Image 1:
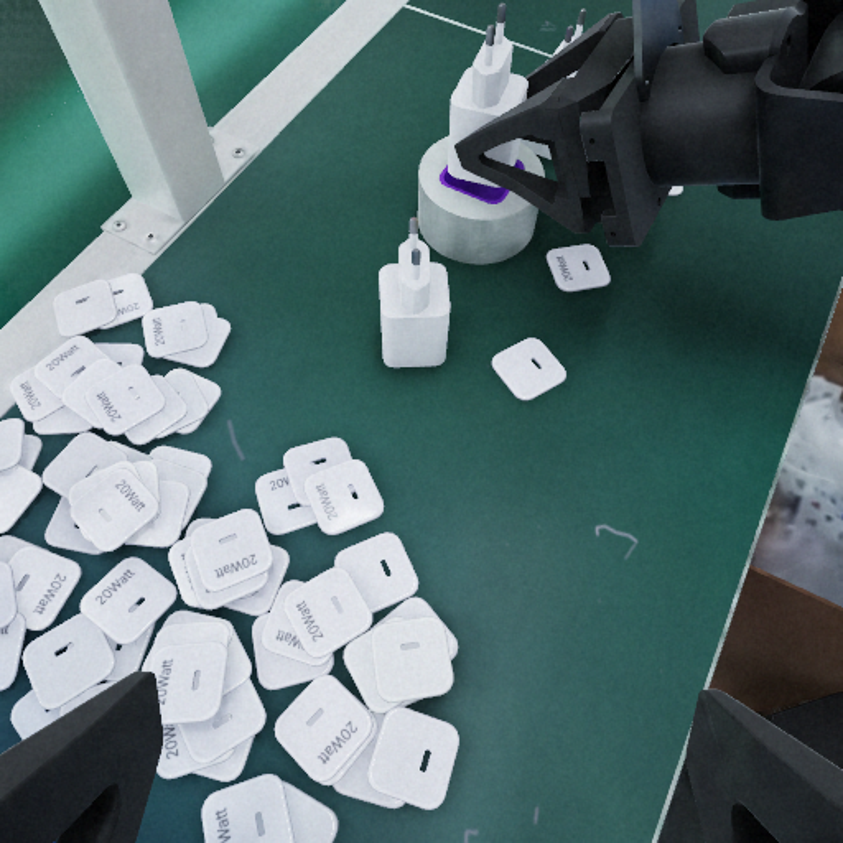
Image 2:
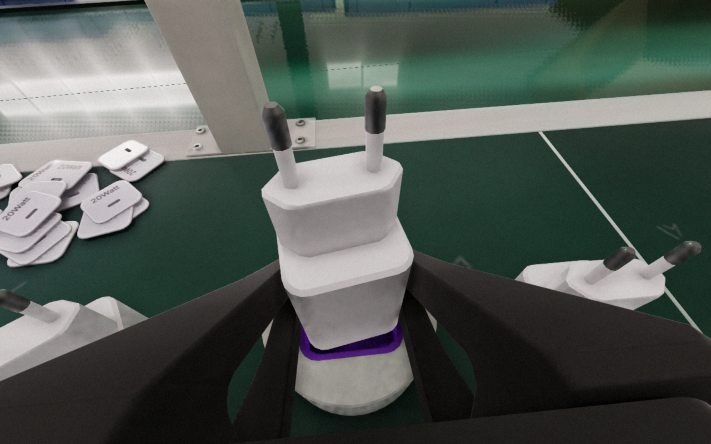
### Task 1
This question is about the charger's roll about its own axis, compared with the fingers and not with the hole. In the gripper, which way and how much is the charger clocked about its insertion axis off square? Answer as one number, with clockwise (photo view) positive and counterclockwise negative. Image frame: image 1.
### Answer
-10°
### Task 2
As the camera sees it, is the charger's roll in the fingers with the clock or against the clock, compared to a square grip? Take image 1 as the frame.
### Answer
against the clock
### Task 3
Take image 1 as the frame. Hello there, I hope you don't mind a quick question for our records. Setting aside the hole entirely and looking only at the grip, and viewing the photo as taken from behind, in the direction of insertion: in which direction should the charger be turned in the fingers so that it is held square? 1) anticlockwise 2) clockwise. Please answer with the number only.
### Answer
2
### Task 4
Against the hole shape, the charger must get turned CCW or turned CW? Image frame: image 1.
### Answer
CW
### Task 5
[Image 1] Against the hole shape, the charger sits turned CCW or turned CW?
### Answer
CCW
